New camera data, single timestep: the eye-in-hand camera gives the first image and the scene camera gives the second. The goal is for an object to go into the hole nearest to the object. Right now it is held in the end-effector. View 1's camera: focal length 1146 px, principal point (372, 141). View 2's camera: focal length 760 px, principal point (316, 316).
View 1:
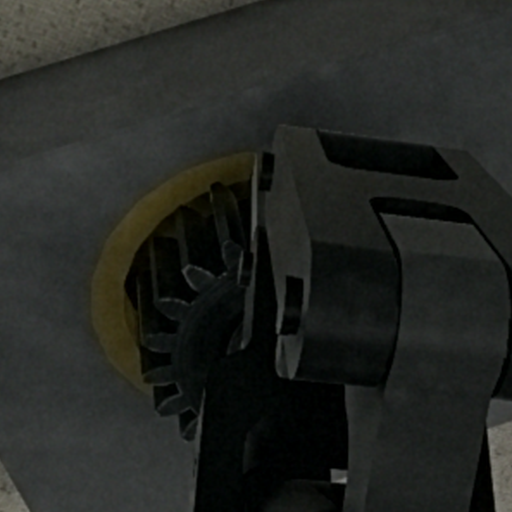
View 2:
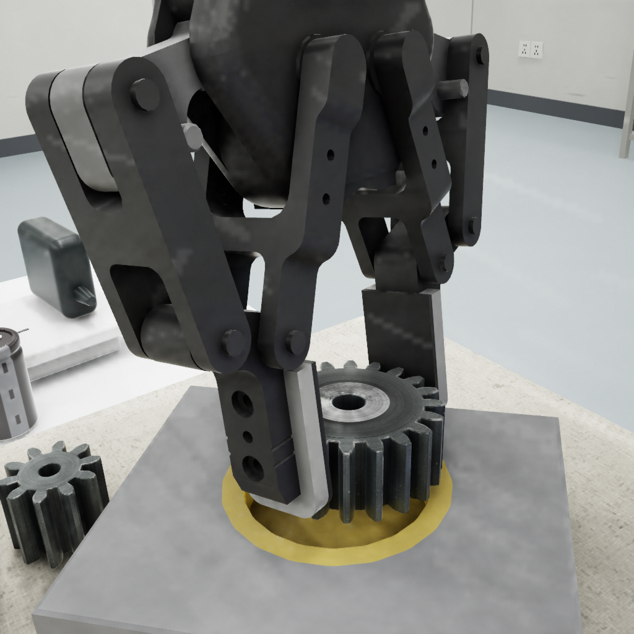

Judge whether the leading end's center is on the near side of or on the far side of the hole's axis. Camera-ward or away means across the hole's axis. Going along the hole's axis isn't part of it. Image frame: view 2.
far side
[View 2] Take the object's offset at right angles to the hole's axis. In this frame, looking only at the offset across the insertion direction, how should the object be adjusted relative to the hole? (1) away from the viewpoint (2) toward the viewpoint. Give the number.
2
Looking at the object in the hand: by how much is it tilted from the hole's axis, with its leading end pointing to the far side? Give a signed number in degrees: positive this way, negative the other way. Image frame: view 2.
-4
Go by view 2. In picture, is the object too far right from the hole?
Yes
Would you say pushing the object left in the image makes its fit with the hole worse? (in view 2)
No
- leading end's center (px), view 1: (273, 286)
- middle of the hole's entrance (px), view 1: (259, 292)
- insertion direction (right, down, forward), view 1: [-0.23, -0.50, 0.83]
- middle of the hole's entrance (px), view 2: (336, 481)
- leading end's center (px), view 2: (348, 466)
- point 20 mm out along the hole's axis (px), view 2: (334, 420)
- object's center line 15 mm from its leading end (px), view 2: (348, 418)
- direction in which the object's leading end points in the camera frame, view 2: [0.02, 0.92, 0.38]
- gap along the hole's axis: 3 mm
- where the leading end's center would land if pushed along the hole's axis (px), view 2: (349, 475)
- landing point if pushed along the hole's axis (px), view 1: (270, 275)
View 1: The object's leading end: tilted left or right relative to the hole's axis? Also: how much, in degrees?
0 degrees
